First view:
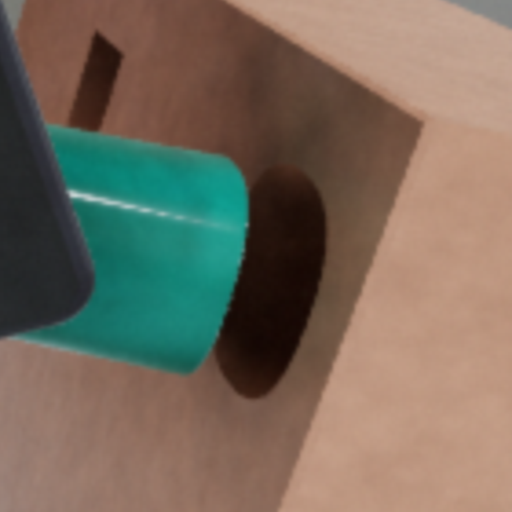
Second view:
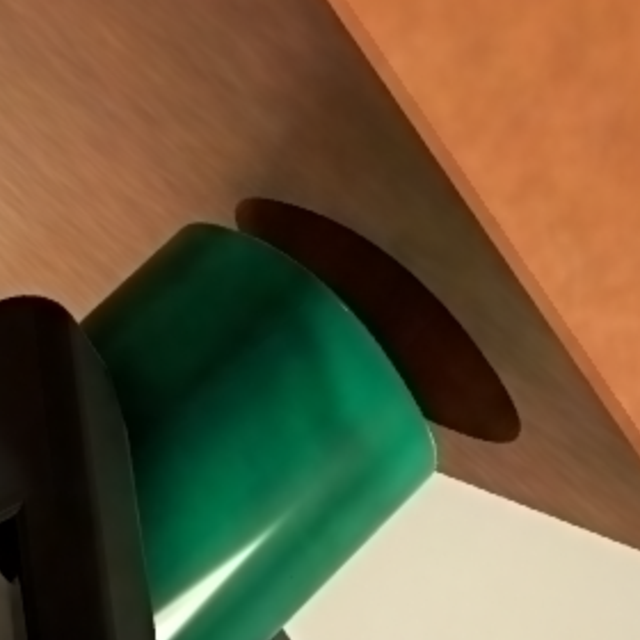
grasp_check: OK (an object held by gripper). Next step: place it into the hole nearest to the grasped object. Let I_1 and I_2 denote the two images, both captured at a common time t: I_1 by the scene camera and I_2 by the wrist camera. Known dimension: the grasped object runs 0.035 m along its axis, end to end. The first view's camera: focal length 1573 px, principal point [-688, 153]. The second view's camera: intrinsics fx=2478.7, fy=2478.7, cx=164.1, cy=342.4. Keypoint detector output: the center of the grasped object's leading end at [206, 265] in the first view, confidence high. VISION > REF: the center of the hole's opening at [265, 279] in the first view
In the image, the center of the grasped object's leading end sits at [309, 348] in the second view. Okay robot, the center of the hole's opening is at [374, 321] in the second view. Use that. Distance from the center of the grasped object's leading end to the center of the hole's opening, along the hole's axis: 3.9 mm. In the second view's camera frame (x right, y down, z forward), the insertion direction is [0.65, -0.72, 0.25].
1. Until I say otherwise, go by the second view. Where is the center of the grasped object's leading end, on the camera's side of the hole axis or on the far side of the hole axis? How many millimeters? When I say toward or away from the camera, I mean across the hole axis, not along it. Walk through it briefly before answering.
The second view: leading end at [309, 348], hole at [374, 321]
The first view: leading end at [206, 265], hole at [265, 279]
Let g be the gap along the axis, d the offset away from the second view's camera, and s the offset to the right in the second view
s ≈ -1.8 mm
In the second view it looks 3.5 mm out along the axis: 0.95 g + 0.31 d = 3.5
In the first view it looks -0.2 mm across the axis (down is positive): 0.95 d - 0.32 s = -0.2
Solving: g = 4.0 mm, d = -0.8 mm
So: camera's side, 0.8 mm
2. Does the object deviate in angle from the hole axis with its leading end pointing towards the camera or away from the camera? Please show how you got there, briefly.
Leading end at [309, 348]
10 mm back along its center line: [182, 470]
If it were straight, that would be at [192, 480]
The difference has a component of 1.3 px towards the camera
At about 4.01 px/mm, that's 1.3 / 4.01 = 0.3 mm
Its tail end leans asin(0.3 / 10) = 2° that way, so its leading end points away from the camera
So: away
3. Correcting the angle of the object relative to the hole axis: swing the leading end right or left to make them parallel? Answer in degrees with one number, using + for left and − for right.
4
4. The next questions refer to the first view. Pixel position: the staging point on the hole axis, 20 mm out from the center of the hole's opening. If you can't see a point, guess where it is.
[12, 230]
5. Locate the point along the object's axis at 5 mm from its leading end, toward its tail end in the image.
[141, 252]
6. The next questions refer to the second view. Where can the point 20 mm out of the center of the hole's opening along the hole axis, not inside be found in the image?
[142, 587]
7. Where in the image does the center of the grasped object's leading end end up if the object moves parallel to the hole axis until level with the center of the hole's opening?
[353, 297]
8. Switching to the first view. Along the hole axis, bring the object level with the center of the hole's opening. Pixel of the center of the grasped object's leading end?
[255, 275]
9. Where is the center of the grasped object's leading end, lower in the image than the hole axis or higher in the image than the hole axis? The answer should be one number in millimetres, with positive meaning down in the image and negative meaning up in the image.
-0.2
